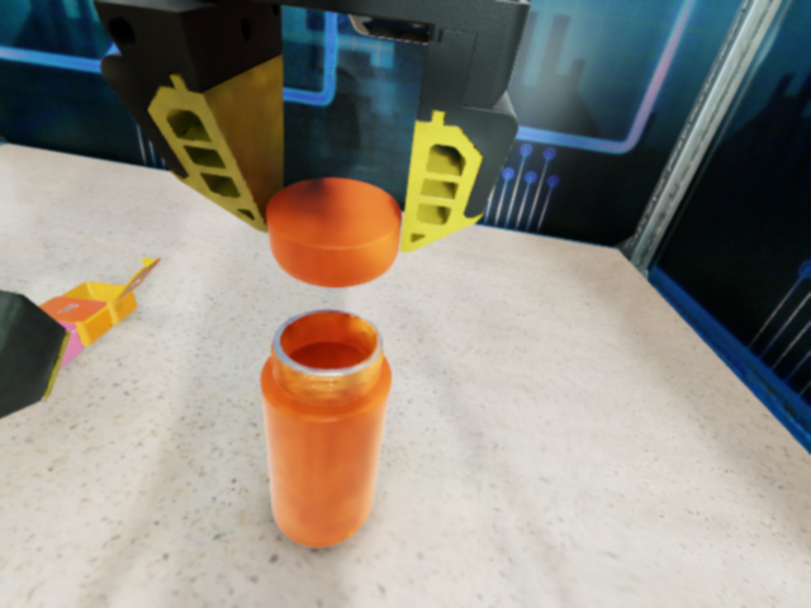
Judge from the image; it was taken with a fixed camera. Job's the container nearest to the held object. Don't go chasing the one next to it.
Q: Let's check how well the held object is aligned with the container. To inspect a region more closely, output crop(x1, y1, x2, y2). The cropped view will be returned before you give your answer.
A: crop(160, 170, 400, 410)
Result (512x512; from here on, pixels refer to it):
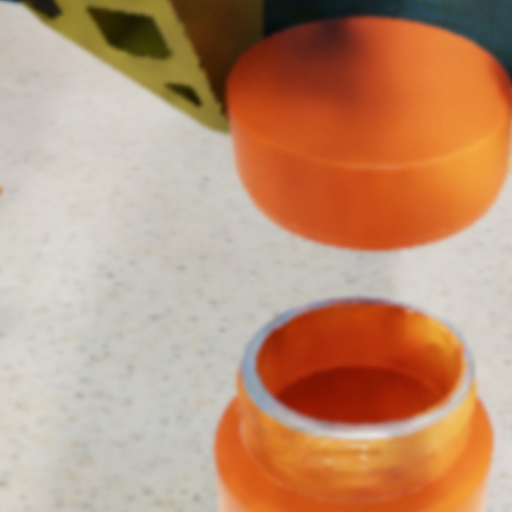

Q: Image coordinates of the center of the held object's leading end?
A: (376, 165)

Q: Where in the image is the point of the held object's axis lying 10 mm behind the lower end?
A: (375, 121)

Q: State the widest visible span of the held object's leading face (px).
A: 263

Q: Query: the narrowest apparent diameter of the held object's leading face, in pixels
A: 155

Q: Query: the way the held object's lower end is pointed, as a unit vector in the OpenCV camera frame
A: [-0.11, 0.71, 0.70]

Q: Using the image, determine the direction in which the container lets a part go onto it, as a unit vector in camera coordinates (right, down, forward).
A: [-0.13, 0.85, 0.51]

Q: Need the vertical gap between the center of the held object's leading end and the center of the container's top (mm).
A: 26

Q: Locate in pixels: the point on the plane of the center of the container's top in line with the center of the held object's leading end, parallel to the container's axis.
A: (372, 277)

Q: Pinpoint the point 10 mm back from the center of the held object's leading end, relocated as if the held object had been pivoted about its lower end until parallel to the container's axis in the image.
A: (378, 115)

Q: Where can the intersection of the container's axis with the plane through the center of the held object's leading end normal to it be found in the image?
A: (365, 232)

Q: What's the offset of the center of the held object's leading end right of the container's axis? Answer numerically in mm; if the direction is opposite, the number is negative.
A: 2

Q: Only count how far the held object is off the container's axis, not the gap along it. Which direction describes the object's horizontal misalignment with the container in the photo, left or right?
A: Right

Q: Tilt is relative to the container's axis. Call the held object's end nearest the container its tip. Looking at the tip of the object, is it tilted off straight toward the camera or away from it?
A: Away

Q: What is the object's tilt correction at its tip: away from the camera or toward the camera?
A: The tip needs 13° toward the camera.

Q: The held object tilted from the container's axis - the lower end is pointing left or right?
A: Right

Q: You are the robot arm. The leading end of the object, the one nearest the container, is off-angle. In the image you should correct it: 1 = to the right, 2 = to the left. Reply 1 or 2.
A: 2

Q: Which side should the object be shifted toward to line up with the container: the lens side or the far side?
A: the lens side

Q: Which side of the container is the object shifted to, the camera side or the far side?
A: The far side, 28 mm.
